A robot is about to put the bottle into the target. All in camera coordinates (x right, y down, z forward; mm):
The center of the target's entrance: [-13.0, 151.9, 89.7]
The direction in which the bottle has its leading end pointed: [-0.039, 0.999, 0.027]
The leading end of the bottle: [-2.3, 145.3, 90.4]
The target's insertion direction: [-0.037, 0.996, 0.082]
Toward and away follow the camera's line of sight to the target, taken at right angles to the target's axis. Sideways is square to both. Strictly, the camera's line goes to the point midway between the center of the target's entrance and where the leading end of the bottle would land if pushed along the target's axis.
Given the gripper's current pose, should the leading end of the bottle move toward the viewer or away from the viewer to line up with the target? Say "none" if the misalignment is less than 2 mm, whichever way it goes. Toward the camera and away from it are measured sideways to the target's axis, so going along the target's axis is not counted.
none

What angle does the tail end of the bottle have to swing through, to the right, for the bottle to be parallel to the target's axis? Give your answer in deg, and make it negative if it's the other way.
0

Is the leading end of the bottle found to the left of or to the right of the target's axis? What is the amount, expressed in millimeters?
right, 10.4 mm
